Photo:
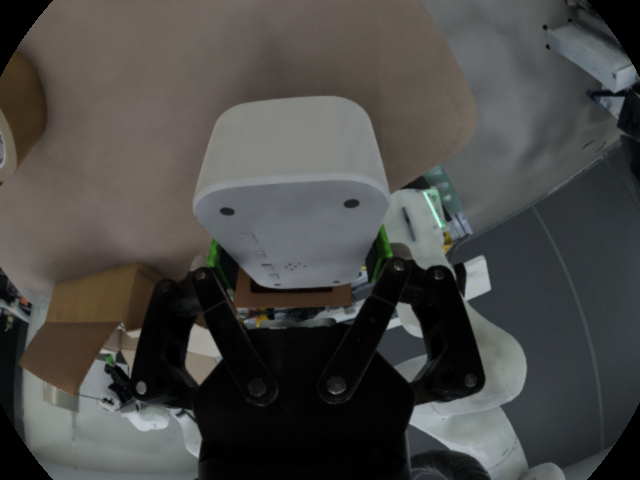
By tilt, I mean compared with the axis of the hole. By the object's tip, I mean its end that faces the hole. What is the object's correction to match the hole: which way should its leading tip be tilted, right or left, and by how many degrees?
Left, 18.0 degrees

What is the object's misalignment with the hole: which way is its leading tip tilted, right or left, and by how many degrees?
Right, 18.0 degrees

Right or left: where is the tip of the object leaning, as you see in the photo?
right

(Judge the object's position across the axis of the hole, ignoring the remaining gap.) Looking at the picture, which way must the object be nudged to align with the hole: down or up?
Down

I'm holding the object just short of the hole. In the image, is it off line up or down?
up

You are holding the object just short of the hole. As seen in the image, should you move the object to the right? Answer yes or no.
No

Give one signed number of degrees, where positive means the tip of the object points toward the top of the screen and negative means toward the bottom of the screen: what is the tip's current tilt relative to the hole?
-10.2
